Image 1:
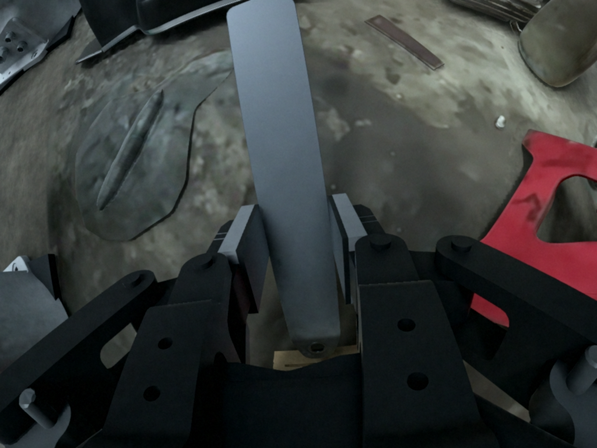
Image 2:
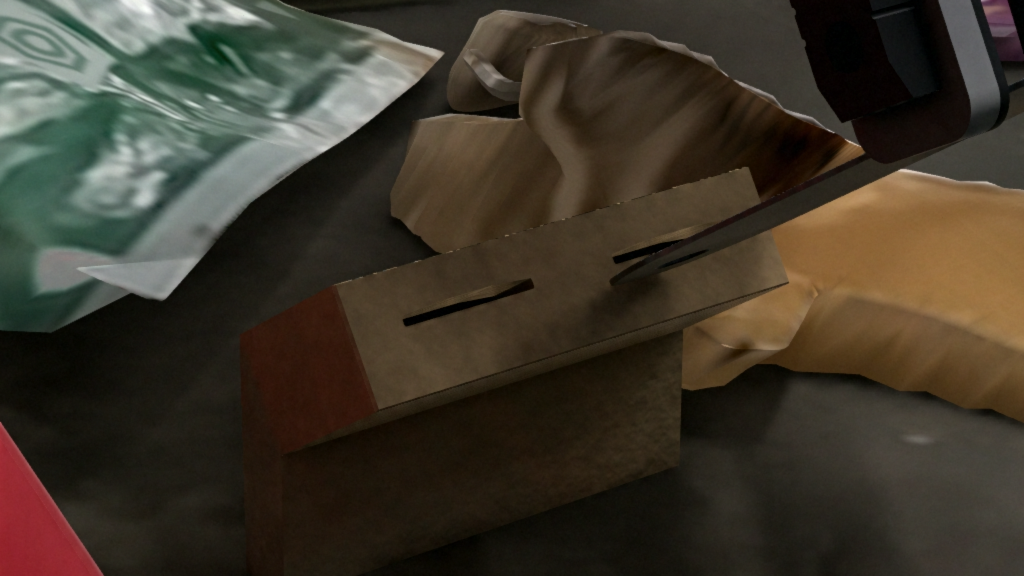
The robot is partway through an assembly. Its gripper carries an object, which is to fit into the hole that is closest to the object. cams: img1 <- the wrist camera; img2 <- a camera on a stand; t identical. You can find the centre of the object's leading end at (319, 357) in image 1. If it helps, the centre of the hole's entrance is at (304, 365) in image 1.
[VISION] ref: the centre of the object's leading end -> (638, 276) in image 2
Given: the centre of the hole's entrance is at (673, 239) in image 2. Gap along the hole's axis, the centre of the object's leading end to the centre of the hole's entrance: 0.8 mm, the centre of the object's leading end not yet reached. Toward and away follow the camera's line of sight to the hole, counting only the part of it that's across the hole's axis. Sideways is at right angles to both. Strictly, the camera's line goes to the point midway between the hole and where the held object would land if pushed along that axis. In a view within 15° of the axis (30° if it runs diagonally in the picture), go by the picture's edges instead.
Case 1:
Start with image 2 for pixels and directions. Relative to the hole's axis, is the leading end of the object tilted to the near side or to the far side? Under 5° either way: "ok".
ok
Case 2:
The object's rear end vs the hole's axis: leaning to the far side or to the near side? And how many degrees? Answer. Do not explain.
3° to the far side
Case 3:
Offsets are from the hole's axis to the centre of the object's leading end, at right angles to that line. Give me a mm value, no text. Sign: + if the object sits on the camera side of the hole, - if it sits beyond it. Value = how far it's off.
9
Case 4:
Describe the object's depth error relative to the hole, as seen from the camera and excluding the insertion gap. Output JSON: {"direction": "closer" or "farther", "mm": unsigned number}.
{"direction": "closer", "mm": 9}
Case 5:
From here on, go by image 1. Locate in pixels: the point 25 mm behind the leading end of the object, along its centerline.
(314, 331)
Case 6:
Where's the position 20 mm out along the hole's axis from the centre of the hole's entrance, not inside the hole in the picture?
(301, 344)
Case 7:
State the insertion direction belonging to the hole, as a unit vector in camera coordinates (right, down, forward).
[0.09, 0.88, 0.48]
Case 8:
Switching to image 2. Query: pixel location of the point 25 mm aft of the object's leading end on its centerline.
(738, 229)
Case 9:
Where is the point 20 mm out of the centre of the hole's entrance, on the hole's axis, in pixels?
(747, 204)
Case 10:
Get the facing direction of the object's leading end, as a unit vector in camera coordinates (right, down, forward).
[-0.53, 0.26, 0.81]
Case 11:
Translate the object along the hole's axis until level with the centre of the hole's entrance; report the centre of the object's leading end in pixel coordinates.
(636, 277)
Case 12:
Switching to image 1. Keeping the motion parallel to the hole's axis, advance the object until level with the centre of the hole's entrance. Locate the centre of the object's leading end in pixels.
(319, 358)
